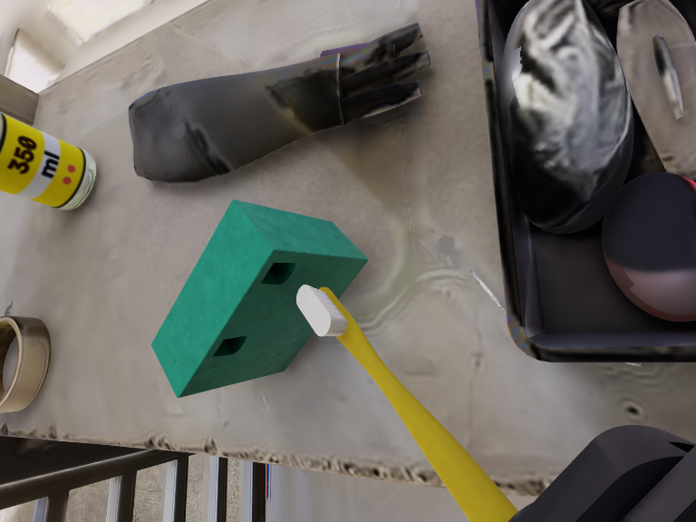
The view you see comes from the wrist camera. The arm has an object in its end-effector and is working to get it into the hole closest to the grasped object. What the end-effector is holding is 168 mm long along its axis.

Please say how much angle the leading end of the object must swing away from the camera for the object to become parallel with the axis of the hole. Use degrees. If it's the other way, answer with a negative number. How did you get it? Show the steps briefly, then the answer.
If it were straight, the object would be seen about 62° from end-on
It's seen about 44° from end-on
Its back end leans 62 - 44 = 18° toward the camera, so its leading end points away from the camera
Answer: -18
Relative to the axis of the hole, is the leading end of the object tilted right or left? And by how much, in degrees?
right, 2°
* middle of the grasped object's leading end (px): [310, 291]
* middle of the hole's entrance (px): [279, 273]
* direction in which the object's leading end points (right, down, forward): [-0.48, -0.50, 0.72]
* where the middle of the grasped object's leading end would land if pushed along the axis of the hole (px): [289, 266]
